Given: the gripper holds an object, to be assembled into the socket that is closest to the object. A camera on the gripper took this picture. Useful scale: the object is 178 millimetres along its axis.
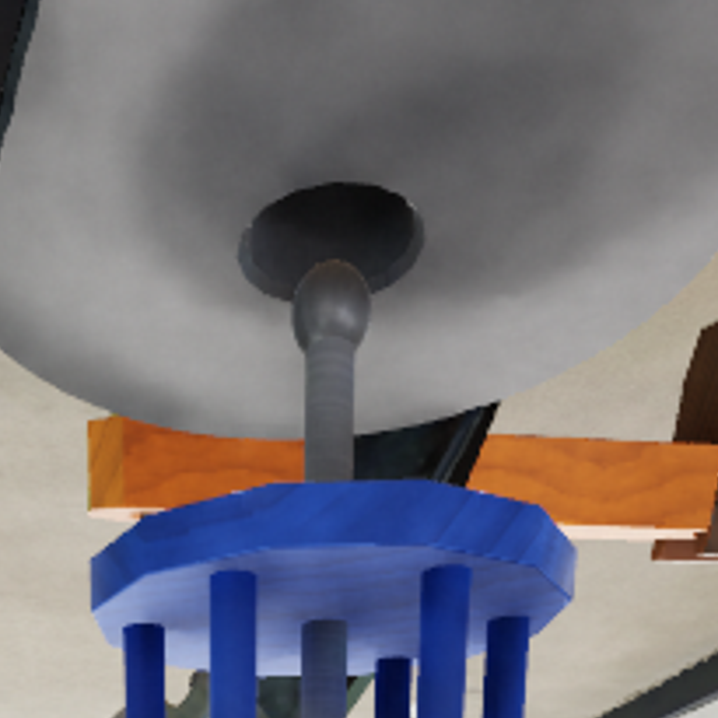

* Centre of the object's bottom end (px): [332, 265]
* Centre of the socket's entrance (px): [330, 248]
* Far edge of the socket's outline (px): [330, 301]
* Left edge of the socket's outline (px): [243, 256]
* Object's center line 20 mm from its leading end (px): [327, 496]
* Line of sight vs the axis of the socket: 61 deg
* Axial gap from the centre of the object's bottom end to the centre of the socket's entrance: 2.5 mm
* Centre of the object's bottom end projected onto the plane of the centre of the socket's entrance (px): [332, 235]
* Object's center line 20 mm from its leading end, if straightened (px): [330, 493]

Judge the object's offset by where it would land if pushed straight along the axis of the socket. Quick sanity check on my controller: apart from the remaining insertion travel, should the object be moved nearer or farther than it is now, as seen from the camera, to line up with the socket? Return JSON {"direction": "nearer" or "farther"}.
{"direction": "farther"}

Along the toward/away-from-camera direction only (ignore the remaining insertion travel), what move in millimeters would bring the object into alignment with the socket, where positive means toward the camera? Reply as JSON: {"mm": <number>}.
{"mm": -1.9}

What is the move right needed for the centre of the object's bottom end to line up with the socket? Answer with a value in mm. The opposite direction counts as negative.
-0.2

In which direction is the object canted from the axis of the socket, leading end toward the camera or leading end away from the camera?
Toward

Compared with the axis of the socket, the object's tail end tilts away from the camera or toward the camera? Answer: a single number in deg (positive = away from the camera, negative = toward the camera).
2
